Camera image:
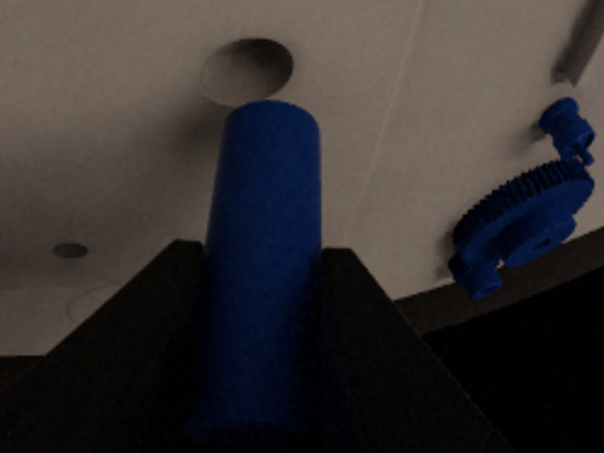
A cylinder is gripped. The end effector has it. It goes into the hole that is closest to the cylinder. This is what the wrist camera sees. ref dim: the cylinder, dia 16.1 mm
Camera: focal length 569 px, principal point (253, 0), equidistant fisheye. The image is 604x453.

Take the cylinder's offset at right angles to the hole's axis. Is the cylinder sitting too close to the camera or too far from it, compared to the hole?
Too far
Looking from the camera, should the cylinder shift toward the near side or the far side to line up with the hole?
Near side
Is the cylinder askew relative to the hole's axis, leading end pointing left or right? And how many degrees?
Right, 15°
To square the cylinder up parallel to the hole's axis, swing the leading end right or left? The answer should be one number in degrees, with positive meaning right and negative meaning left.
-15
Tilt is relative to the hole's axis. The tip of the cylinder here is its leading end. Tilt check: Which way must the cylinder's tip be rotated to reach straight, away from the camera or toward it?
The tip must be rotated 8° toward the camera.
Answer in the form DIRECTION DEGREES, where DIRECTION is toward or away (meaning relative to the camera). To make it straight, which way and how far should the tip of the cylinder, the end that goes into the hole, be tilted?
toward 8
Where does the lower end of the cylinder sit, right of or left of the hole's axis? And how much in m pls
Right, 0.0013 m
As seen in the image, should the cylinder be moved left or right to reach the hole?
Left
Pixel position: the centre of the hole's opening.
(246, 74)
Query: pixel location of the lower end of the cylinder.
(271, 132)
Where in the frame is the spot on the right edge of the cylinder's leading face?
(319, 127)
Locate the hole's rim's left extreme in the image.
(200, 87)
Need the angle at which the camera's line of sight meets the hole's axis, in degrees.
48°
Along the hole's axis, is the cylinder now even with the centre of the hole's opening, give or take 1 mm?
No
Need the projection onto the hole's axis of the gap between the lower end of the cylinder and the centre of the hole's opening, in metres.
0.0121 m
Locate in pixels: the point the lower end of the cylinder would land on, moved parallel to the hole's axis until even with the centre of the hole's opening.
(255, 80)
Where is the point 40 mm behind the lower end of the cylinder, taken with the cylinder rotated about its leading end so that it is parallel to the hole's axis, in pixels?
(341, 366)
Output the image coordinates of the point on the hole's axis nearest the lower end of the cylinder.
(261, 127)
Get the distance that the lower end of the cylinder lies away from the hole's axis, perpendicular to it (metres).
0.0025 m
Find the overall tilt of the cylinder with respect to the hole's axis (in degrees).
17°
